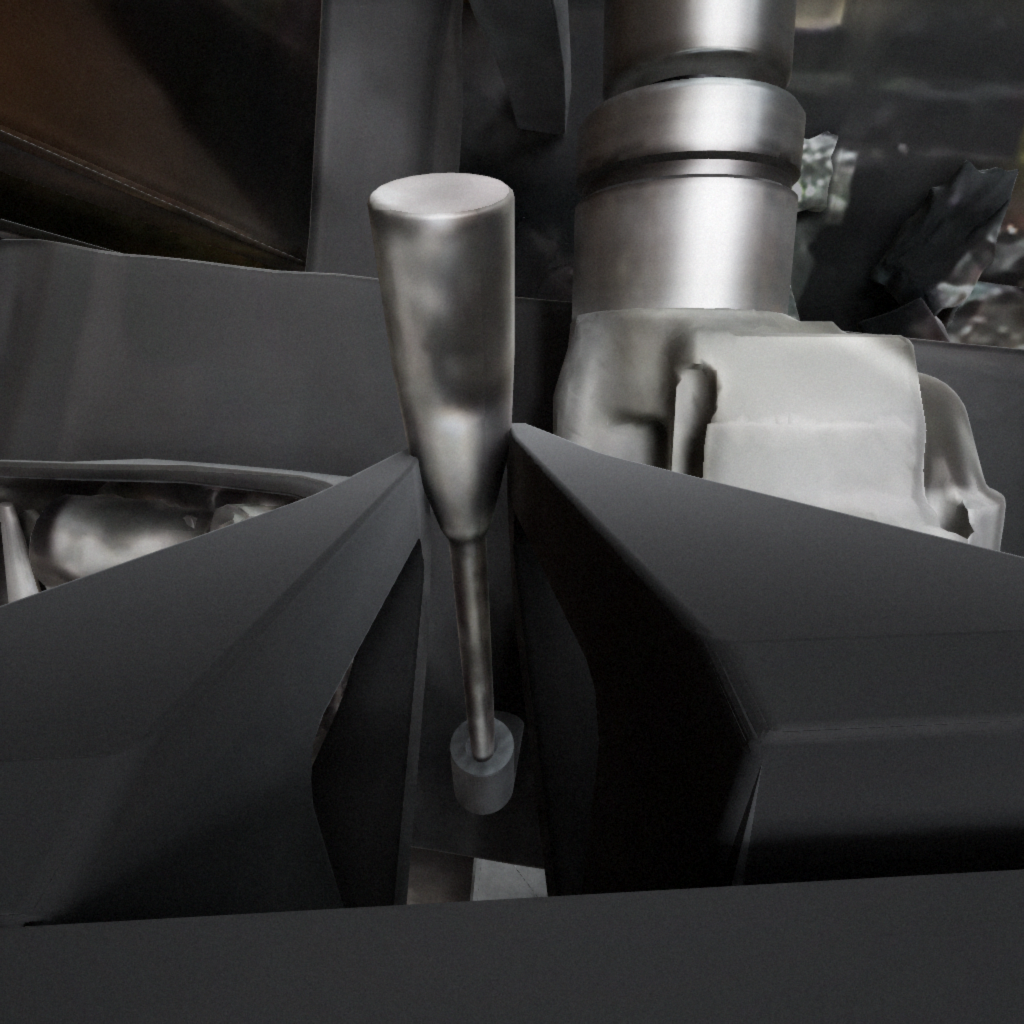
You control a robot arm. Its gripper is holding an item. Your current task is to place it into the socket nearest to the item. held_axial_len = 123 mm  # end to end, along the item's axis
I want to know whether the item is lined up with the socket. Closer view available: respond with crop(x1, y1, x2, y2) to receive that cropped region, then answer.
crop(440, 680, 560, 800)
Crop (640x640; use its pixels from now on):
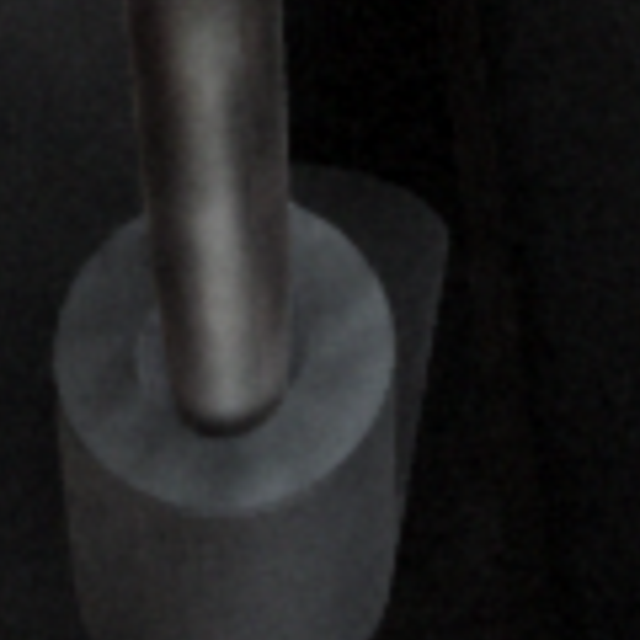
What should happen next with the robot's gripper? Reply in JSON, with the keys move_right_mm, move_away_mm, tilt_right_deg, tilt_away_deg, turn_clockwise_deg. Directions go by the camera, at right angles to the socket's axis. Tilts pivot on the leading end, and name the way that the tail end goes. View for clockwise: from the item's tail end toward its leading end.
{"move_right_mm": -0.2, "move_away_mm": 3.0, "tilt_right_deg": 1, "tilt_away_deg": 3, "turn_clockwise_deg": 0}
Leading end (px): [231, 393]
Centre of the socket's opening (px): [224, 345]
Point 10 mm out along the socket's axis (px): [218, 224]
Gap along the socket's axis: 1.3 mm
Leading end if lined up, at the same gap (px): [223, 329]
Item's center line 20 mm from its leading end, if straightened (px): [221, 141]
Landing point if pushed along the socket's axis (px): [232, 409]
